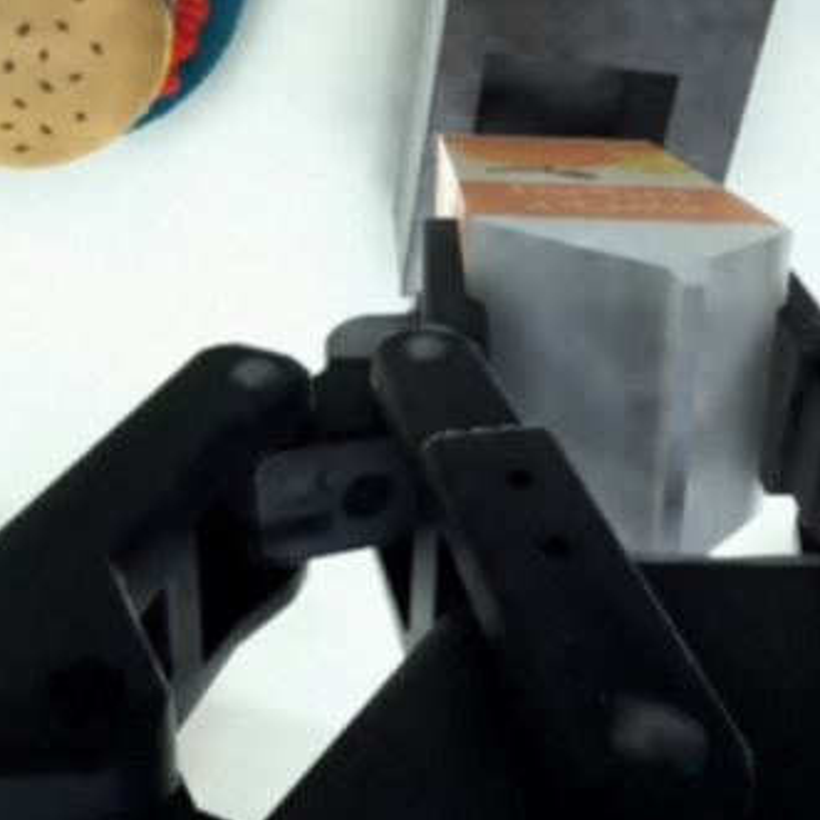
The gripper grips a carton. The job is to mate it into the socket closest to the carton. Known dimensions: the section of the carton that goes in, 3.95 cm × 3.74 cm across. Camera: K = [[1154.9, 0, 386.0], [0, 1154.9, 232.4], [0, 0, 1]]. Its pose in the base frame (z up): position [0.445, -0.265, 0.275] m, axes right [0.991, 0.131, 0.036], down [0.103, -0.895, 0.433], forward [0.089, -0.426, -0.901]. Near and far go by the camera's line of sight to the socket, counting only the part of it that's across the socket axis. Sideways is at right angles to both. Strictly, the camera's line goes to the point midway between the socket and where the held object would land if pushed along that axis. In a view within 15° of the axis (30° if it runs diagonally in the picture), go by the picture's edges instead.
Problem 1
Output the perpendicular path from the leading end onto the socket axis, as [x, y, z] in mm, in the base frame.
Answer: [10.1, 5.0, 0.0]
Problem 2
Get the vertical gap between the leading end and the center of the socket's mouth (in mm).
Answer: 32.7 mm
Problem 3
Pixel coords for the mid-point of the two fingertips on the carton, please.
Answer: (583, 278)
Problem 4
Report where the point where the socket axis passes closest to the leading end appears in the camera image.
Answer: (596, 216)
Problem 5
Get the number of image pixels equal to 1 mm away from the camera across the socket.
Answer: 4.3
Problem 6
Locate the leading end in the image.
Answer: (538, 234)
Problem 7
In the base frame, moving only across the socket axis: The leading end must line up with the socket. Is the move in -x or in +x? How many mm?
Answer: +x, 10.1 mm
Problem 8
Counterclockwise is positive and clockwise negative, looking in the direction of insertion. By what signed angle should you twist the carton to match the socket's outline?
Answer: -5°
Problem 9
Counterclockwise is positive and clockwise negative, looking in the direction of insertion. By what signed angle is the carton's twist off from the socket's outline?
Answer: +5°
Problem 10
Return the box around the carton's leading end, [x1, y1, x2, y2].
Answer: [430, 133, 650, 331]
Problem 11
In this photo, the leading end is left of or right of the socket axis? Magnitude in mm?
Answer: left, 11.3 mm
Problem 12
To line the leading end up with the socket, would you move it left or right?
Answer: right
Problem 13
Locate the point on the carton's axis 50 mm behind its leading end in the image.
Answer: (584, 306)
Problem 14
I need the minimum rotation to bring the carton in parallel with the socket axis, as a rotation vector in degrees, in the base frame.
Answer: [13, 4, 0]
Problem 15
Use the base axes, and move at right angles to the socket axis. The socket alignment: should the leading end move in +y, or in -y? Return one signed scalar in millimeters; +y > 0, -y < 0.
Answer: 5.0
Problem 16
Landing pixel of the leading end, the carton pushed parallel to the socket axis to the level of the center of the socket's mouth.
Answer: (515, 168)
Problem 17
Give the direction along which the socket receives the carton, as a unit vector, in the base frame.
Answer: [0.00, 0.00, -1.00]
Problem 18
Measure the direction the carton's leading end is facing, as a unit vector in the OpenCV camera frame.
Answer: [0.00, -0.21, 0.98]
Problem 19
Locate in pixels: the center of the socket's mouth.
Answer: (565, 151)
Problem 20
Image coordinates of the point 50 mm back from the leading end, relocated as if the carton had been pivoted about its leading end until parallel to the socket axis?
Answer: (590, 379)
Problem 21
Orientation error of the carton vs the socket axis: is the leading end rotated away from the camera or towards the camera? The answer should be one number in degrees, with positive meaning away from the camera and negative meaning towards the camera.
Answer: 13
